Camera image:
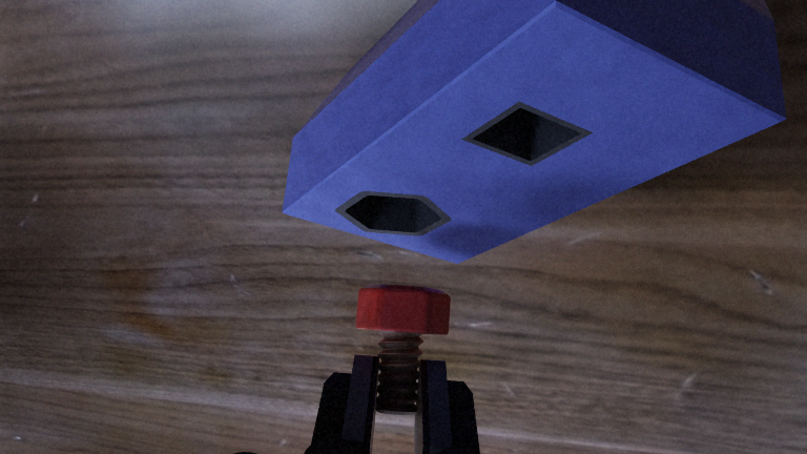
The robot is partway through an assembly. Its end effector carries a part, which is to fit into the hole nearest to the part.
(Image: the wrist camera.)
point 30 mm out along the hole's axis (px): [384, 320]
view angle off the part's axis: 86°
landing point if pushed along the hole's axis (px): [409, 225]
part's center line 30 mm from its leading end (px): [396, 399]

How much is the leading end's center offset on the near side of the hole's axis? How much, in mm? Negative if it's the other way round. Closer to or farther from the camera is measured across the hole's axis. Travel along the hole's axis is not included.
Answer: -7

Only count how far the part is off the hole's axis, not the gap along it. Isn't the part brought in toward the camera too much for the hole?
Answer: No
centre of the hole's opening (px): [393, 214]
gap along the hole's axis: 18 mm
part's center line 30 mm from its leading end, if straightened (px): [396, 397]

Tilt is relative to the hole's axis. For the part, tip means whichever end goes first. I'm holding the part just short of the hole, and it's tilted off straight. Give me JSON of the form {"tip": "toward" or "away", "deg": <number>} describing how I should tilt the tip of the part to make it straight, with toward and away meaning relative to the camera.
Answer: {"tip": "away", "deg": 14}

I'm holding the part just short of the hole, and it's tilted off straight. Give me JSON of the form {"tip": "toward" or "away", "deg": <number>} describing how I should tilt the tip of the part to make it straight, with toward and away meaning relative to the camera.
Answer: {"tip": "away", "deg": 14}
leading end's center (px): [405, 287]
